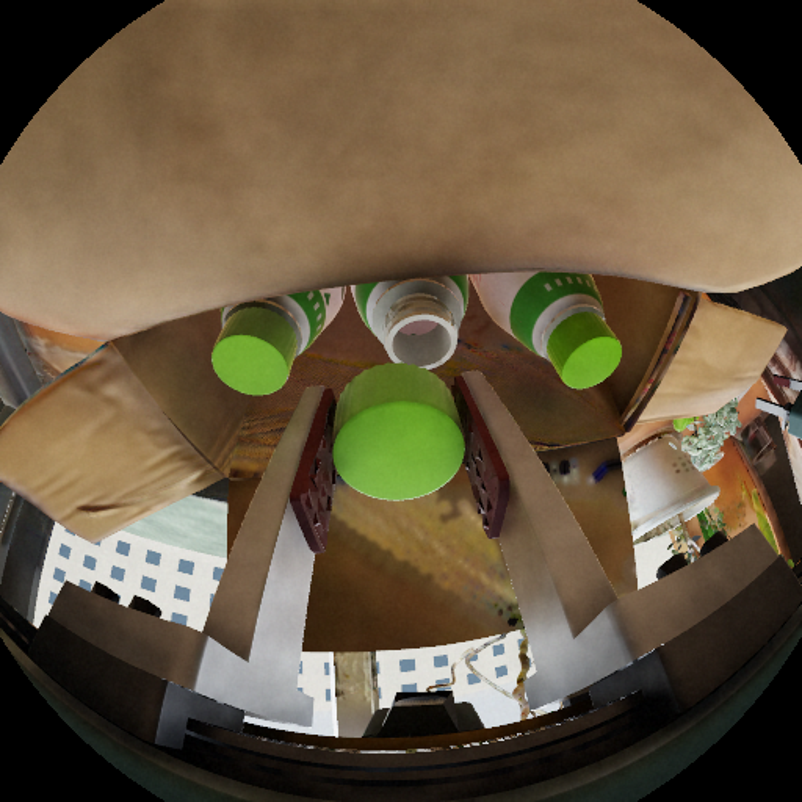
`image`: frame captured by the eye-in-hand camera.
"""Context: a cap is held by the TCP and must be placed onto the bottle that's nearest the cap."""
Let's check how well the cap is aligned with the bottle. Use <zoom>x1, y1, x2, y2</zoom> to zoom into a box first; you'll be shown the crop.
<zoom>270, 210, 540, 480</zoom>
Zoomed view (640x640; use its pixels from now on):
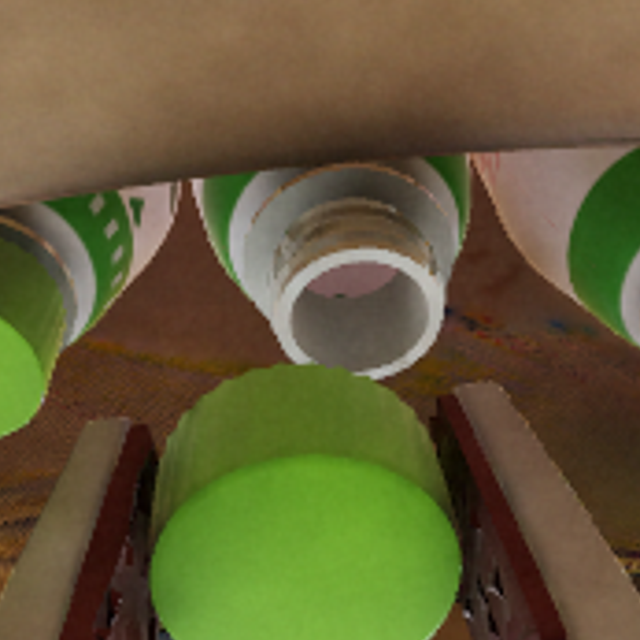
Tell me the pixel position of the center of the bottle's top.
[360, 319]
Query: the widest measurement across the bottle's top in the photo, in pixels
167 px
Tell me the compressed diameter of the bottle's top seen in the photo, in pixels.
130 px
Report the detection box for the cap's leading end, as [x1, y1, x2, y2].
[157, 362, 438, 595]
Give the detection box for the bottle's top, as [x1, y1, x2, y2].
[275, 249, 441, 382]
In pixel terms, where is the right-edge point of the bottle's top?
[444, 310]
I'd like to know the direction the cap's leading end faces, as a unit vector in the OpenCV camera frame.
[-0.06, -0.53, 0.84]
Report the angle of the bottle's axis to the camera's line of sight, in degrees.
39°
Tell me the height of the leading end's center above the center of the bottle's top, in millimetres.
33.6 mm
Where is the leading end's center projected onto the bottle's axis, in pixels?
[392, 502]
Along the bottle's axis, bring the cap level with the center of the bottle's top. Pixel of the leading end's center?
[285, 306]
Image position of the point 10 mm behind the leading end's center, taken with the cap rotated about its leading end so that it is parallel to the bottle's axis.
[304, 566]
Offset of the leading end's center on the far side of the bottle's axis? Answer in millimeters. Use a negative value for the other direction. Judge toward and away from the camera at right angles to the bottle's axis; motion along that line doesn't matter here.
-4.2
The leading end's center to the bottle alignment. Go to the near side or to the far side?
far side
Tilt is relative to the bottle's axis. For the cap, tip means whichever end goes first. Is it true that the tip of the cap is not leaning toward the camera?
Yes
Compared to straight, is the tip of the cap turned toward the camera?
No
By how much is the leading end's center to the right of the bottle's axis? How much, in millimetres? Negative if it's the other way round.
-10.4
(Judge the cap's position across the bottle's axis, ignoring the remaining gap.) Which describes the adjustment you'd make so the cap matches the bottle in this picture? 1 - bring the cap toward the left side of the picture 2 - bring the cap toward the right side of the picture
2
